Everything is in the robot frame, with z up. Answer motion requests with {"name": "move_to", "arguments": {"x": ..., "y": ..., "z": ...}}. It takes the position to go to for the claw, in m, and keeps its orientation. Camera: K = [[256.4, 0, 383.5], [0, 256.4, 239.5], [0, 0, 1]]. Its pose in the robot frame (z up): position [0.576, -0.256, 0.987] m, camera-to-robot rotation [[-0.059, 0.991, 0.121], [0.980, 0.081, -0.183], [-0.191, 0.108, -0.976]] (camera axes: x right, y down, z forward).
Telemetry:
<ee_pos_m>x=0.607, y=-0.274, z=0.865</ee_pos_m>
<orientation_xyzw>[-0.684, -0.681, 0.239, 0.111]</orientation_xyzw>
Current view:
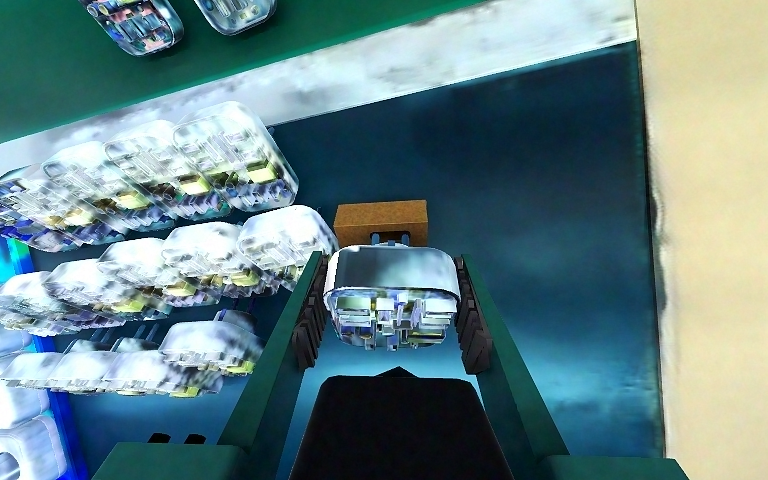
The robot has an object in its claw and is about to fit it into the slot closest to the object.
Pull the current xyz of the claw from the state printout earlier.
x=0.607, y=-0.274, z=0.865

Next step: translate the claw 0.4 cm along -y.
{"name": "move_to", "arguments": {"x": 0.607, "y": -0.278, "z": 0.865}}

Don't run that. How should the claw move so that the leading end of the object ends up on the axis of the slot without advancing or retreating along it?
{"name": "move_to", "arguments": {"x": 0.609, "y": -0.274, "z": 0.864}}

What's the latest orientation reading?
[-0.684, -0.681, 0.239, 0.111]
